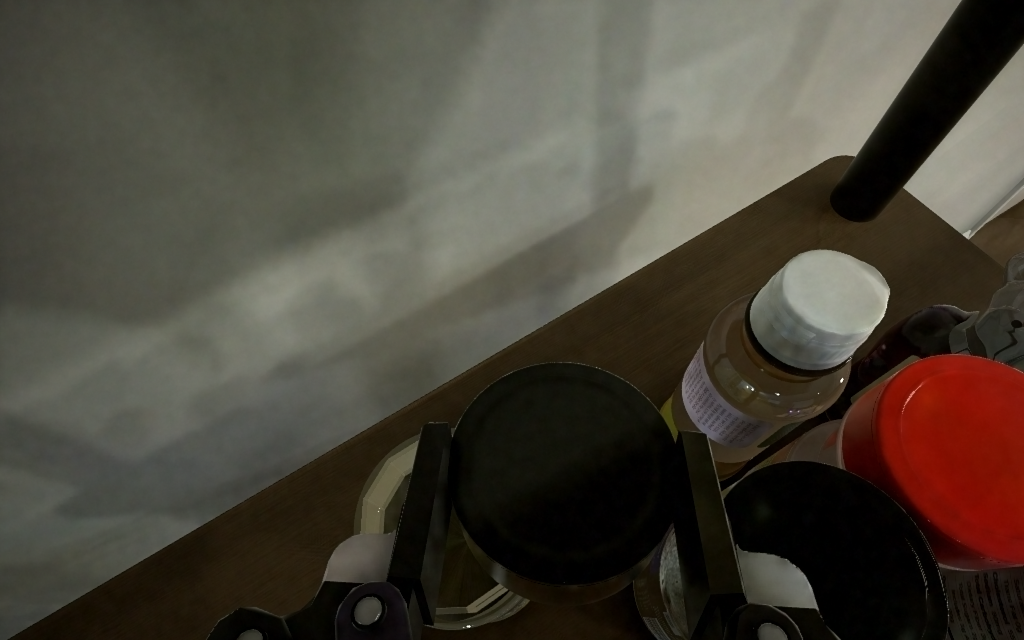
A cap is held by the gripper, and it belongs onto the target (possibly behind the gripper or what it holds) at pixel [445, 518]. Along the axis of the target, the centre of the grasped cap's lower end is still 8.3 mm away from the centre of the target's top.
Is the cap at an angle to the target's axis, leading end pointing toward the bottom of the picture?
yes
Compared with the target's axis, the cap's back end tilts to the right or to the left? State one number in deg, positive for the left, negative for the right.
-1
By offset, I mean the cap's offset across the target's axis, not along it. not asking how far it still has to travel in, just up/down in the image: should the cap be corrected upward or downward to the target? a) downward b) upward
a
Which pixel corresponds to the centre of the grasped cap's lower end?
(560, 492)
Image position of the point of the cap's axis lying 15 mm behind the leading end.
(561, 470)
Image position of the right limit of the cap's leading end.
(664, 492)
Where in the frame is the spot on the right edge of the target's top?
(533, 517)
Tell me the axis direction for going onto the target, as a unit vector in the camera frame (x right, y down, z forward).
[0.06, 0.46, 0.89]
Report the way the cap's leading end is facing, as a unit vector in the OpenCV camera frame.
[0.04, 0.61, 0.79]
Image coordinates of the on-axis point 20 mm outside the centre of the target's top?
(431, 506)
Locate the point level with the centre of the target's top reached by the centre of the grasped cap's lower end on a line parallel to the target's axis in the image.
(559, 498)
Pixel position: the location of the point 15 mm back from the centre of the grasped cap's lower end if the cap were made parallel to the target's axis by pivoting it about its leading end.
(561, 481)
